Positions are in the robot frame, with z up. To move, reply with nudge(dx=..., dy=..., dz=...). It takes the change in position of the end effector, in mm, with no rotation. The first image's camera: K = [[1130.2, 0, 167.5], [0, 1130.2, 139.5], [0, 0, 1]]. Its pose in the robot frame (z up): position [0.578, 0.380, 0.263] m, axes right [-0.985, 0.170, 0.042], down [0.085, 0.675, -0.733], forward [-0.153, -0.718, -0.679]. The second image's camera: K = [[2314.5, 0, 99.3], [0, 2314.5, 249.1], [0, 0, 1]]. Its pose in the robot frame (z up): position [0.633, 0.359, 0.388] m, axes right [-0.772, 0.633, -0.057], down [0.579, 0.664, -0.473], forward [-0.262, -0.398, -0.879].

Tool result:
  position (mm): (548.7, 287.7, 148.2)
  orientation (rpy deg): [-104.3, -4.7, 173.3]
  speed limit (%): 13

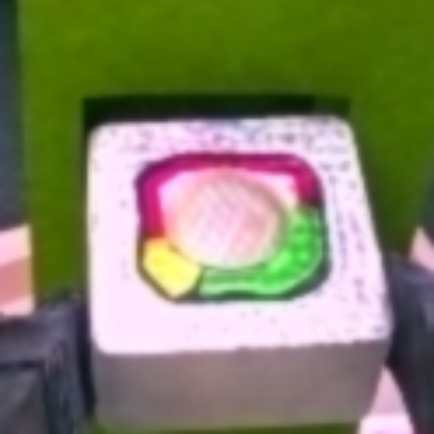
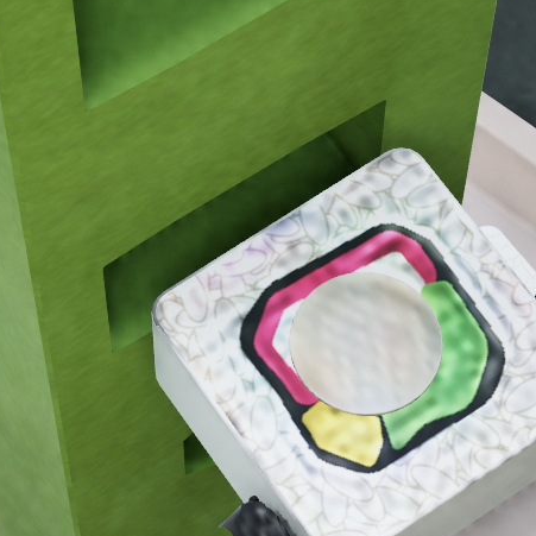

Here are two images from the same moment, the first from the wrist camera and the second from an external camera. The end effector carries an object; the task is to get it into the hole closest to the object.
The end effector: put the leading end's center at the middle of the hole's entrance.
nudge(dx=-1.0, dy=-6.0, dz=-3.3)
